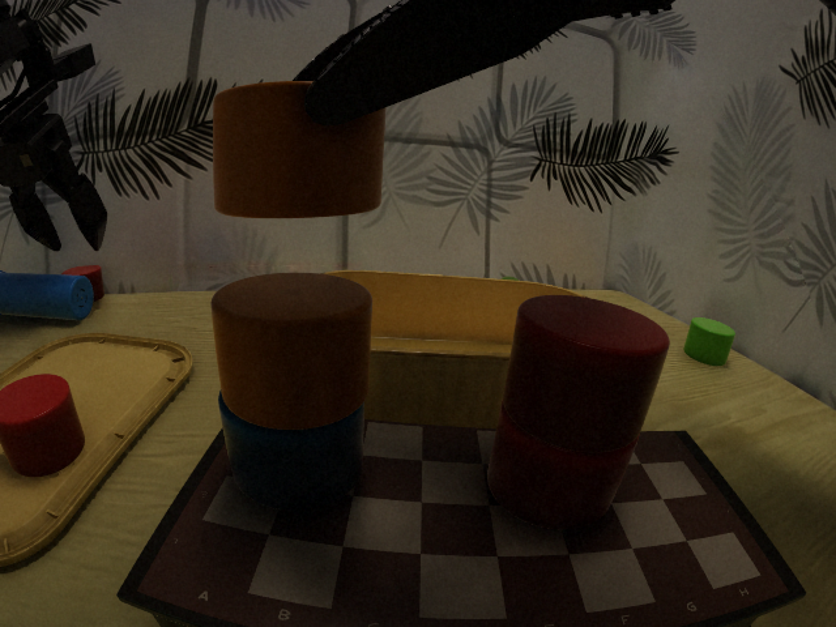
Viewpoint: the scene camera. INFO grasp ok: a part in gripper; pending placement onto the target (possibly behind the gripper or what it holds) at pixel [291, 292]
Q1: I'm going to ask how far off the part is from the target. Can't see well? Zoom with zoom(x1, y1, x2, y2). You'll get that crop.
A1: zoom(160, 40, 490, 370)
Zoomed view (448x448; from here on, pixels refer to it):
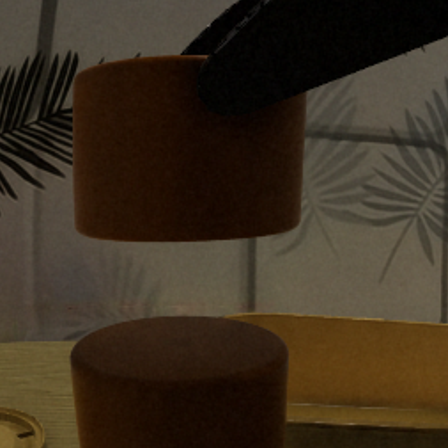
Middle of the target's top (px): (179, 342)
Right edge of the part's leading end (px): (298, 225)
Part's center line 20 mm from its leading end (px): (188, 142)
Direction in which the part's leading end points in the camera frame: [-0.06, 0.93, 0.36]
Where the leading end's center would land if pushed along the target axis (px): (186, 338)
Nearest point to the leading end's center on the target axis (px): (179, 228)
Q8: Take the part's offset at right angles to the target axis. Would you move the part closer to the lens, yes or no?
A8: Yes
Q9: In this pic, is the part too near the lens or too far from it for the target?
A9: Too far
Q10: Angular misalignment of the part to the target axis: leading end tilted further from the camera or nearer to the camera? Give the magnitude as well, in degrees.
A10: Further, 1°
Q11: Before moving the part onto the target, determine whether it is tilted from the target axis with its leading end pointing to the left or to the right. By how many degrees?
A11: Right, 1°
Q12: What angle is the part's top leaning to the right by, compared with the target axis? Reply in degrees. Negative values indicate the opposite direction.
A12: -1
